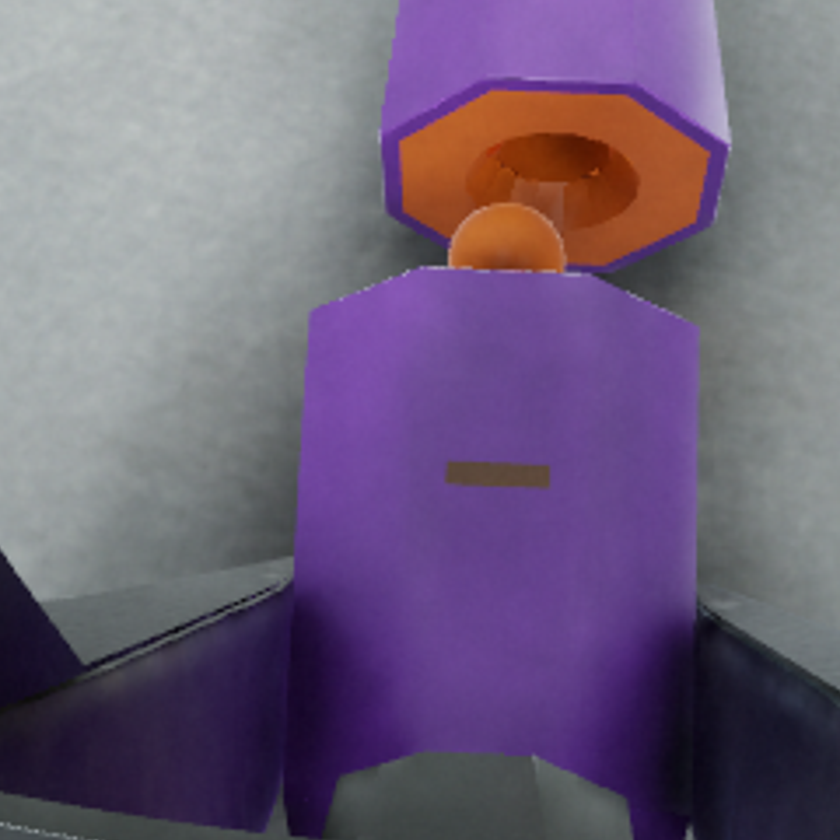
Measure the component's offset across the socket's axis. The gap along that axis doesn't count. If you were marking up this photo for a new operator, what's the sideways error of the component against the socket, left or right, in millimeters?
Left, 4 mm

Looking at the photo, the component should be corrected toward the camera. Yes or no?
No

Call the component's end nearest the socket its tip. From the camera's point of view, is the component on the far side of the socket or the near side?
The near side

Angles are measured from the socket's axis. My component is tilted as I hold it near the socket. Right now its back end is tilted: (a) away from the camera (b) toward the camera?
a

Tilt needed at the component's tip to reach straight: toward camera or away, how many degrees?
Away, 4°

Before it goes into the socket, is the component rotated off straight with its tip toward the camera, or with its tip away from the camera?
It's rotated with its tip toward the camera.
